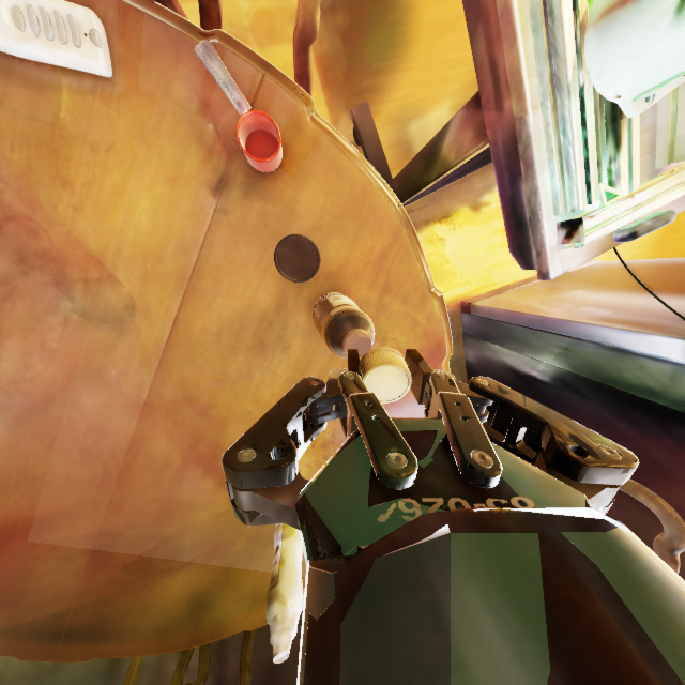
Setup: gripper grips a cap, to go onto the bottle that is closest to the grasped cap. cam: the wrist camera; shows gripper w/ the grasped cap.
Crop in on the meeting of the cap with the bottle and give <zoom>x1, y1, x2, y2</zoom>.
<zoom>320, 300, 430, 410</zoom>
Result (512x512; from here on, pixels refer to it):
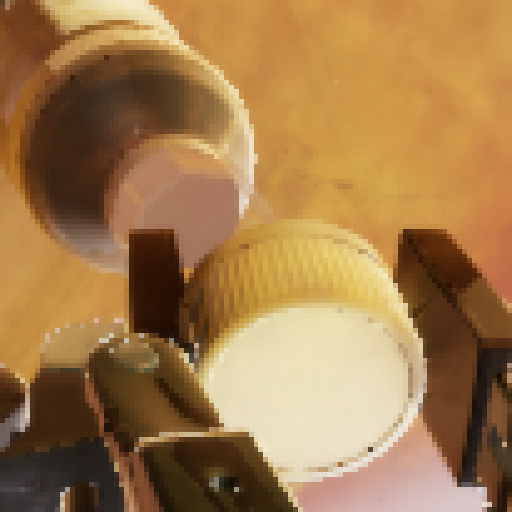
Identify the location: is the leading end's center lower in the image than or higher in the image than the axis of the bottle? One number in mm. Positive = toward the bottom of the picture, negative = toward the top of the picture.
0.9
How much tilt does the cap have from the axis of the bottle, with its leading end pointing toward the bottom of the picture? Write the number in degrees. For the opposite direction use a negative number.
-12
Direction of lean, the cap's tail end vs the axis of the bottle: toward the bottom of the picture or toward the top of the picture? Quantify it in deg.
Down, 12°
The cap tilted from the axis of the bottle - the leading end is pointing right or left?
Right
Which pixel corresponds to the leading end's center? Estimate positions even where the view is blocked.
(285, 314)
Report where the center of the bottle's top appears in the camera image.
(203, 237)
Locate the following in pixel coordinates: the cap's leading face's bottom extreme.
(277, 402)
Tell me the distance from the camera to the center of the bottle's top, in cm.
19.8 cm
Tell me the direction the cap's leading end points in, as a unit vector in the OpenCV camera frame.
[-0.01, -0.47, 0.88]
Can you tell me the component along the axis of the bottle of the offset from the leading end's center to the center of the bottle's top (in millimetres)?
35.2 mm
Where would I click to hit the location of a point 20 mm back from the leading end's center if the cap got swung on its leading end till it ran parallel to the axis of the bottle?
(335, 370)
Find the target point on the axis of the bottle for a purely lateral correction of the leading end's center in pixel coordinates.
(263, 310)
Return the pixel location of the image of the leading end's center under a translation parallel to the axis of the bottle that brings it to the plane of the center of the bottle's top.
(222, 241)
